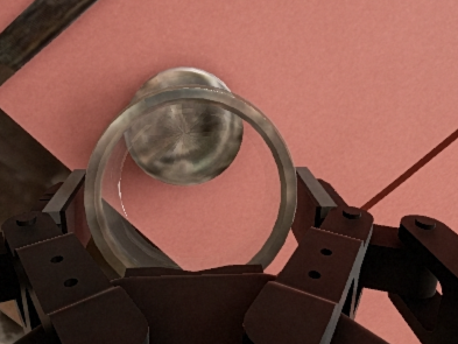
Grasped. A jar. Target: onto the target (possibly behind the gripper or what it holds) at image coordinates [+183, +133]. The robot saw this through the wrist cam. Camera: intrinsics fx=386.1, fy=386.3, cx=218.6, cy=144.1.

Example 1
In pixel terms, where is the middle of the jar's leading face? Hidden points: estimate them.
(193, 184)
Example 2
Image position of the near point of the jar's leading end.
(199, 109)
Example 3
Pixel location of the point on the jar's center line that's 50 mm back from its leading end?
(192, 190)
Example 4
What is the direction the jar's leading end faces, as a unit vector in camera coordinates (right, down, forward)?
[-0.06, 0.06, 1.00]
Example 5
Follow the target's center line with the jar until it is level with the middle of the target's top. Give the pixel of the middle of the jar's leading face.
(194, 153)
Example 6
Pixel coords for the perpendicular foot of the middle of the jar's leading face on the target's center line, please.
(179, 160)
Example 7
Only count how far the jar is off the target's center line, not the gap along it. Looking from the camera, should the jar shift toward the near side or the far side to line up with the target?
Near side
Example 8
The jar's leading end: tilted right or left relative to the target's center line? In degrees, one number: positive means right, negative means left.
+2
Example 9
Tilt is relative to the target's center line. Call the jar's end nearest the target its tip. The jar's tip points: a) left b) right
b
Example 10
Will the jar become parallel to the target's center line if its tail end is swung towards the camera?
No
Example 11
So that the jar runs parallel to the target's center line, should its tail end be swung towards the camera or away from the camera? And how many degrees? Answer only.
Away, 21°
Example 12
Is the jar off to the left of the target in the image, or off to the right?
It's off to the right.
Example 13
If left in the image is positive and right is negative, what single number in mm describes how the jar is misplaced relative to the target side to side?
-7.1 mm
